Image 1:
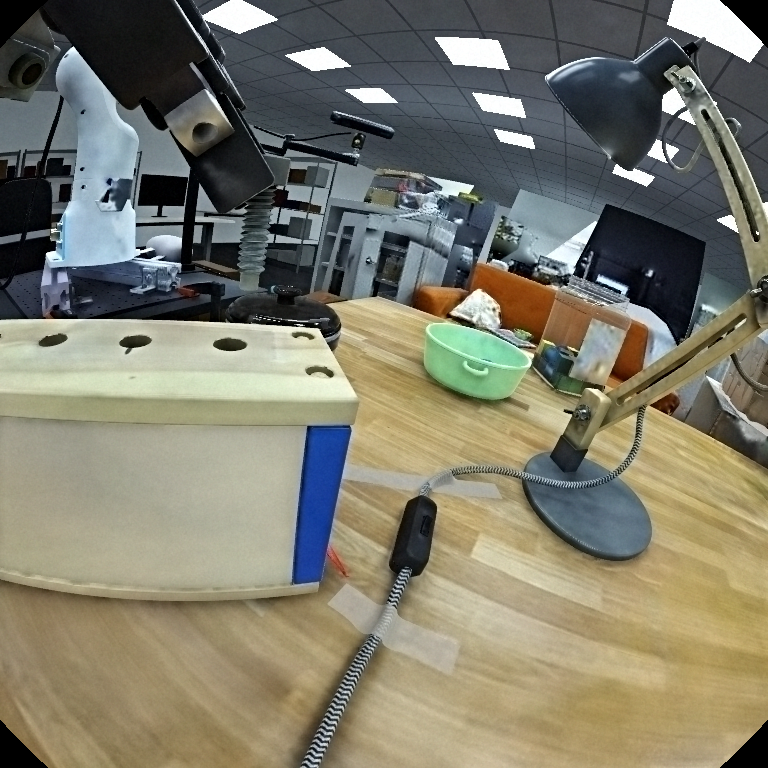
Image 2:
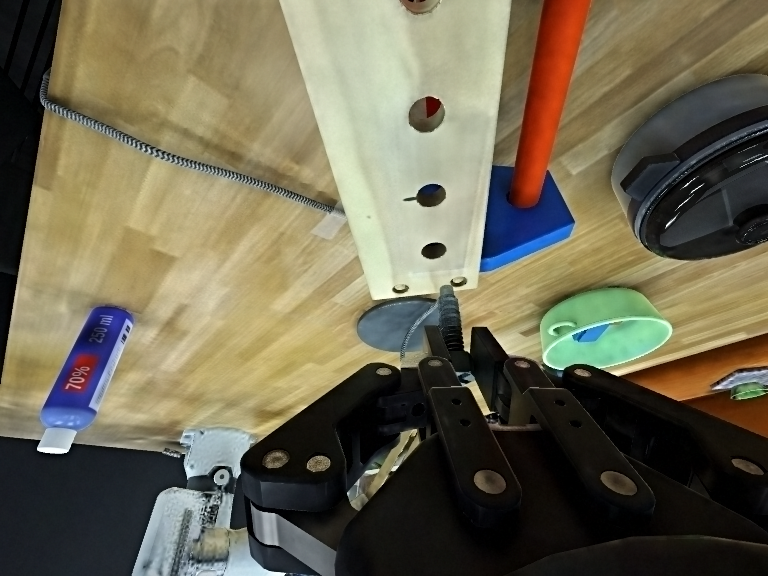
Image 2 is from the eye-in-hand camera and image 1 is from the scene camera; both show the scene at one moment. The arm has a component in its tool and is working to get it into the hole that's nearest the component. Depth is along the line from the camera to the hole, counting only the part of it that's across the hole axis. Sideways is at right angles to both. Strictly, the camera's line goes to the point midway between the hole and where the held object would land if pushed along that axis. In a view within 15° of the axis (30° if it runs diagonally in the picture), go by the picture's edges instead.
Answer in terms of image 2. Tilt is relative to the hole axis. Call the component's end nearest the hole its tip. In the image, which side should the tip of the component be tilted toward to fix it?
Left

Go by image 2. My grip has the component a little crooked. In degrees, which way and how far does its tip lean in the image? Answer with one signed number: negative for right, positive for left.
-3°

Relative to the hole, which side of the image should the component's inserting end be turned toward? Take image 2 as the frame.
Left

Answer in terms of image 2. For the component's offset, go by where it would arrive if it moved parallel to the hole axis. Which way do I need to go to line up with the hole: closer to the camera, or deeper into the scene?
Closer to the camera.

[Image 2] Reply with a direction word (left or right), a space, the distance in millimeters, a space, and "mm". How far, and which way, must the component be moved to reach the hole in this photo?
left 3.3 mm
